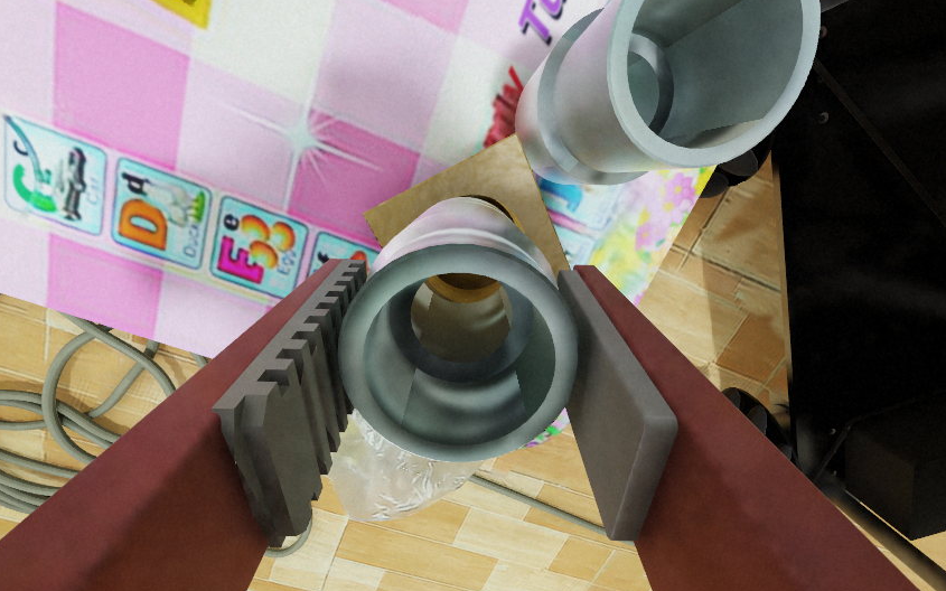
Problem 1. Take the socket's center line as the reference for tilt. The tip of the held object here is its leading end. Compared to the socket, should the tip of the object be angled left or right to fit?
Left.

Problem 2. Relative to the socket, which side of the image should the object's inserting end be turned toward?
Left

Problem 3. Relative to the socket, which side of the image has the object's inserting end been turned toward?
Right

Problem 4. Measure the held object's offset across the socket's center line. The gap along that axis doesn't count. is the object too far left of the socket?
yes

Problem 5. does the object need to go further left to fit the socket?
no

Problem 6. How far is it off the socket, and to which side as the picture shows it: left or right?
3.4 mm to the left
